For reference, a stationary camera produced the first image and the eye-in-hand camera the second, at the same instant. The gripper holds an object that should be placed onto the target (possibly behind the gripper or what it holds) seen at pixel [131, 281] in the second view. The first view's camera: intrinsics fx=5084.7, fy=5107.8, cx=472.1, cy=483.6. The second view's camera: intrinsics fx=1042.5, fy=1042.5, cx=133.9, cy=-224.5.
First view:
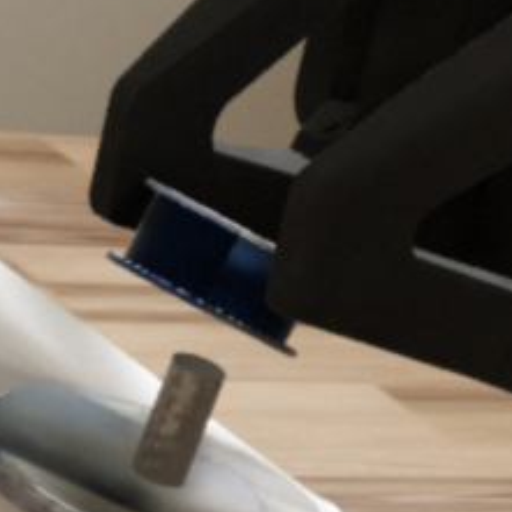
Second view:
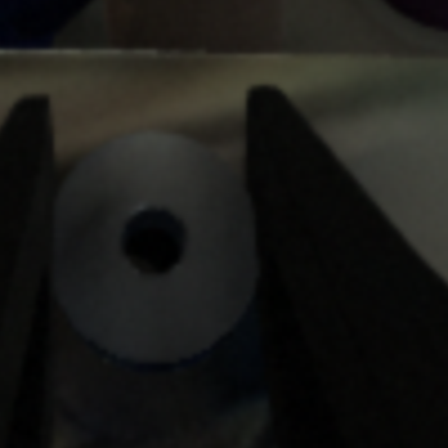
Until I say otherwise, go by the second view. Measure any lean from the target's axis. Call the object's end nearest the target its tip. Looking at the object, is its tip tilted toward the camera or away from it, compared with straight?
away
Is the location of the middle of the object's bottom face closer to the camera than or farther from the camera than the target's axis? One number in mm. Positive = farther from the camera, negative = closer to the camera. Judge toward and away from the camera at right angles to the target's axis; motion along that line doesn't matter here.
-0.6
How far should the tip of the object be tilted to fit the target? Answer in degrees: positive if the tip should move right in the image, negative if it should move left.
+2°
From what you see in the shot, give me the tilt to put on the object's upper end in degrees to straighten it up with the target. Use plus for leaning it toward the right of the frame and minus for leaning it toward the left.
-2°
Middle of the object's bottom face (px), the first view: (200, 307)
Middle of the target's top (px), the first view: (199, 366)
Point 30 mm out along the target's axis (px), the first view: (307, 88)
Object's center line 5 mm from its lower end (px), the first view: (224, 262)
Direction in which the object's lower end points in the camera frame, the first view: [-0.47, 0.88, 0.02]
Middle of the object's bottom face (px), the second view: (152, 258)
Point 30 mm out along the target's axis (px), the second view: (106, 108)
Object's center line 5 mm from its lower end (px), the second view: (153, 248)
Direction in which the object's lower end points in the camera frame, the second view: [0.00, 0.58, 0.81]
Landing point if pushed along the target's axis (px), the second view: (155, 283)
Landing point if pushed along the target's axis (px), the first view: (182, 353)
